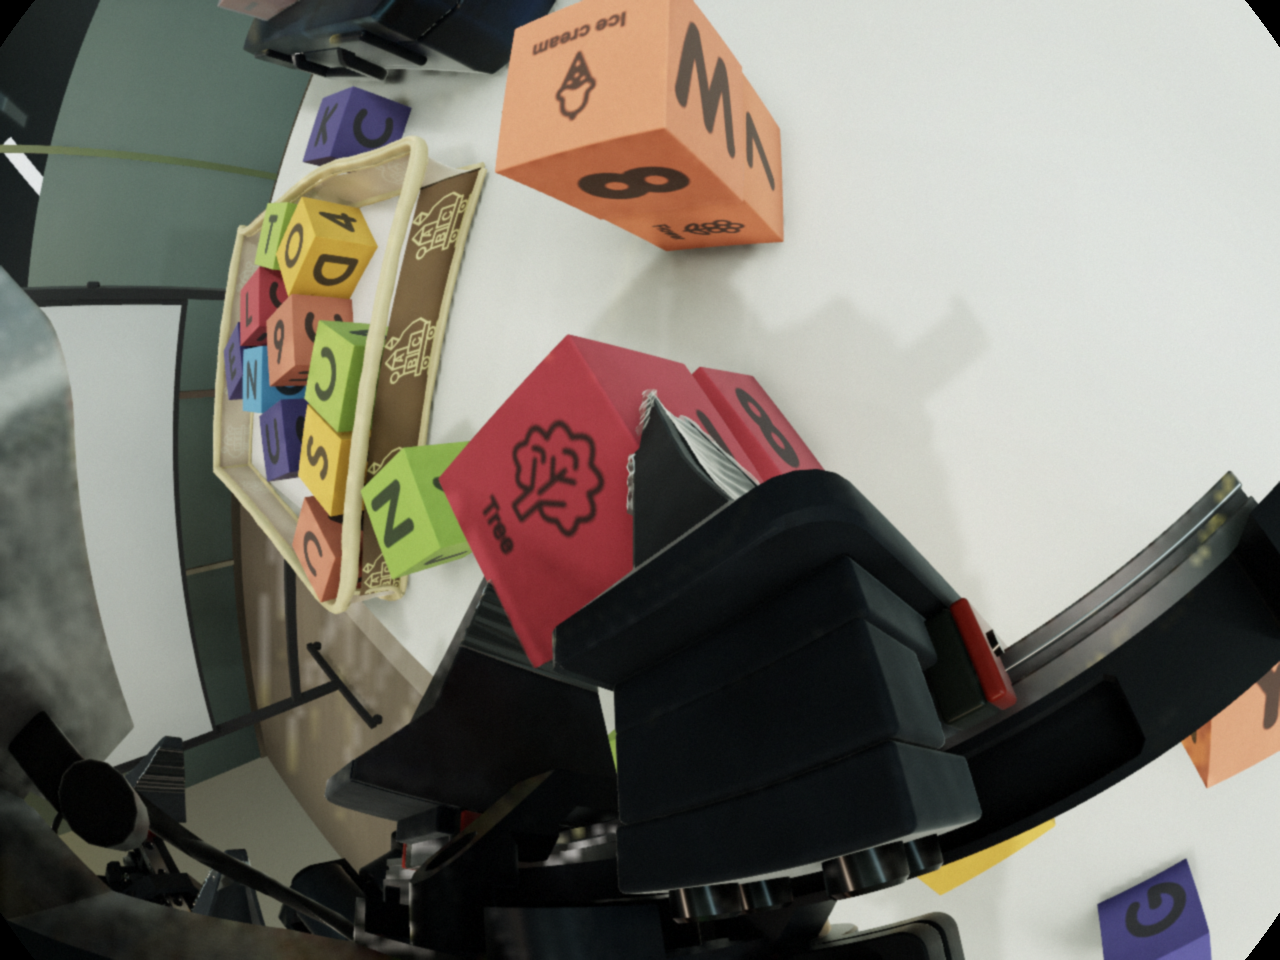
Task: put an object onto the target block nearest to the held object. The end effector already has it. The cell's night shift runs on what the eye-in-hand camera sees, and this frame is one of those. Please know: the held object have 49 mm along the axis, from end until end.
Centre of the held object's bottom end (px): [666, 491]
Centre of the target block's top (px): [689, 484]
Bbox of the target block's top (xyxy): [591, 364, 806, 595]
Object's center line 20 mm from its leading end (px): [626, 498]
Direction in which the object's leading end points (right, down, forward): [0.51, -0.07, 0.85]
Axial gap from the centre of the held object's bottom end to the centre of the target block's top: 14 mm
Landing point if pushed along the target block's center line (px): [688, 484]
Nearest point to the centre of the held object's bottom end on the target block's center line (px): [667, 491]
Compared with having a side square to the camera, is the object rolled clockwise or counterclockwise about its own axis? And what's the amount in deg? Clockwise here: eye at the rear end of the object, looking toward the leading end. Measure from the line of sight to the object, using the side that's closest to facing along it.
23.7° counterclockwise
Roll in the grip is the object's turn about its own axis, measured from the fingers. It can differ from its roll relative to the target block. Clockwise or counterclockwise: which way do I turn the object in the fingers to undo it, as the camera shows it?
counterclockwise
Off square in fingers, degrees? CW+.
+1.9°
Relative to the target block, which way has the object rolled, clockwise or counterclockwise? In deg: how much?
2.4° clockwise
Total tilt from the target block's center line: 3.2°
